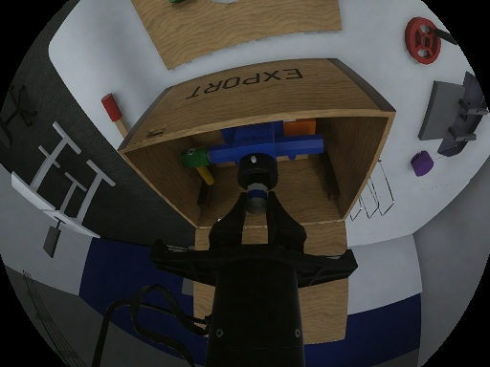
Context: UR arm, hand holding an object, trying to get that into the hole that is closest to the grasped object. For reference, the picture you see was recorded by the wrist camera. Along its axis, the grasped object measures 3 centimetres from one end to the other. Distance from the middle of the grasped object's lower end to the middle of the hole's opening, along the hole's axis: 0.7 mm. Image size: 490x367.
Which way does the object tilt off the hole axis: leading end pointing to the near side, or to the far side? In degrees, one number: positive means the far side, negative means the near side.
0
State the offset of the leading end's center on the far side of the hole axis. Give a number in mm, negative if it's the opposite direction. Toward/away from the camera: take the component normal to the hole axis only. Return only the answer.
10.5
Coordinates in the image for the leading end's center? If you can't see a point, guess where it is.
(257, 187)
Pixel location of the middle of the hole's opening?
(257, 181)
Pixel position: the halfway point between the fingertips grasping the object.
(256, 200)
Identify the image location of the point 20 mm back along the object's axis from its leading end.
(256, 202)
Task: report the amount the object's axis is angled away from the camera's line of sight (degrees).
55
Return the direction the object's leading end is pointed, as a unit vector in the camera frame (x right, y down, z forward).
[0.06, -0.81, 0.59]
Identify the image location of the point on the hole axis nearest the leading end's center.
(257, 182)
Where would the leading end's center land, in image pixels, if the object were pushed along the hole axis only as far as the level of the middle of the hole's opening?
(257, 187)
